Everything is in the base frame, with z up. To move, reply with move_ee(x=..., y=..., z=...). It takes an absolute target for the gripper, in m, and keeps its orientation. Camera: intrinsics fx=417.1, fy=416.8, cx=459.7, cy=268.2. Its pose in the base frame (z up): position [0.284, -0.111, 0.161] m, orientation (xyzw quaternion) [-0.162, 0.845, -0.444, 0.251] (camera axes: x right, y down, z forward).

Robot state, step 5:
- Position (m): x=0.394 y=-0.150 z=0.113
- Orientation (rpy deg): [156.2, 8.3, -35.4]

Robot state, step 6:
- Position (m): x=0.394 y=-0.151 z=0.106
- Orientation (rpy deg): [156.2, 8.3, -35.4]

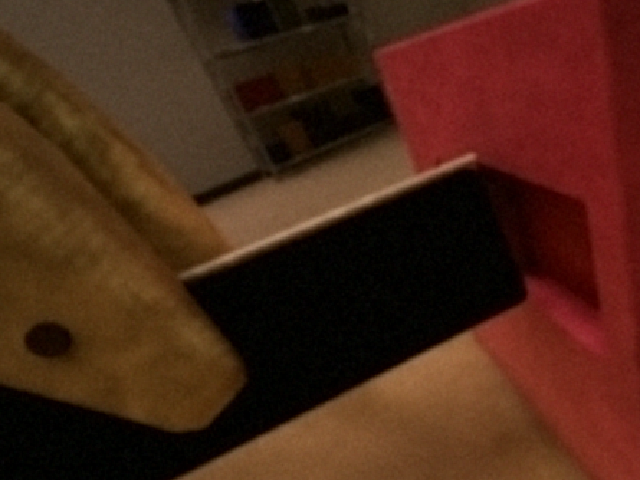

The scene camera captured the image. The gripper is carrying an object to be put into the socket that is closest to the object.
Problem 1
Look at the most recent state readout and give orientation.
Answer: [156.2, 8.3, -35.4]
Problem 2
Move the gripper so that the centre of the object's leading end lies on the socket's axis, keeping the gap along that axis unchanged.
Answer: move_ee(x=0.379, y=-0.140, z=0.102)
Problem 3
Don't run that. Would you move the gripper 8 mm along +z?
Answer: move_ee(x=0.394, y=-0.151, z=0.114)
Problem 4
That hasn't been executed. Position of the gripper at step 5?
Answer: x=0.394 y=-0.150 z=0.113
